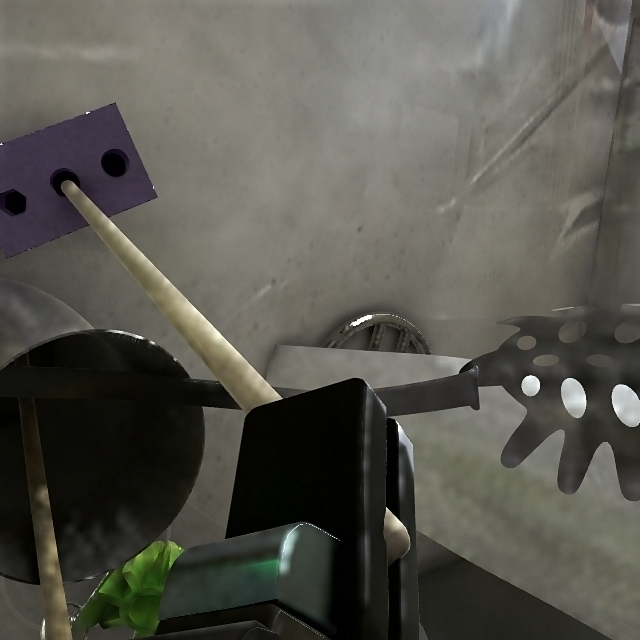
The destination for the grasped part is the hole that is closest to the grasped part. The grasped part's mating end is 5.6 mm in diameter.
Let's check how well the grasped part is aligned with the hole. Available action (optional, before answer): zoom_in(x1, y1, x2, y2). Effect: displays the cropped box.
zoom_in(10, 130, 110, 230)
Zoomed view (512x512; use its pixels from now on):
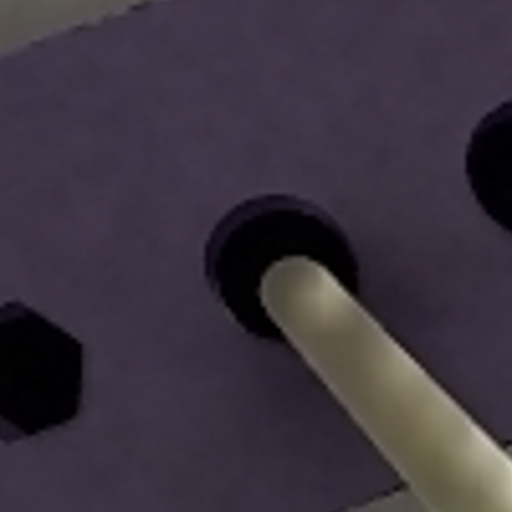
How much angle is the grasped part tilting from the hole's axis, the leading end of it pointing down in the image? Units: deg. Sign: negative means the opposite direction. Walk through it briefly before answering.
Leading end at (293, 288)
50 mm back along its center line: (441, 454)
If it were straight, that would be at (280, 266)
The difference has a component of 187.0 px down in the image
At about 15.9 px/mm, that's 187.0 / 15.9 = 11.8 mm
Its tail end leans asin(11.8 / 50) = 14° that way, so its leading end points up in the image
=> -14
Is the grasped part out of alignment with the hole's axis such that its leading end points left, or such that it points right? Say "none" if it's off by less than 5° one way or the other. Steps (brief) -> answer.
Leading end at (293, 288)
50 mm back along its center line: (441, 454)
If it were straight, that would be at (280, 266)
The difference has a component of 150.3 px right
At about 16.58 px/mm, that's 150.3 / 16.58 = 9.1 mm
Its tail end leans asin(9.1 / 50) = 10° that way, so its leading end points left
=> left
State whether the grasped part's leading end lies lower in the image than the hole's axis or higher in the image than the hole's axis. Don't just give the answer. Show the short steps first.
Leading end at (293, 288), hole at (281, 267)
Gap along the axis ≈ 0.9 mm
Pushed straight in, it lands at (294, 289)
Its miss has a component of 21.0 px down in the image
Scale that way ≈ 13.31 px/mm
Offset = 21.0 / 13.31 = 1.6 mm
=> lower
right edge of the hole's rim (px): (358, 268)
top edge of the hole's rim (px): (276, 193)
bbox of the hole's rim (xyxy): [204, 194, 358, 340]
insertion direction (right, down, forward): [-0.34, -0.16, 0.93]
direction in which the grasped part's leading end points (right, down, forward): [-0.49, -0.37, 0.79]
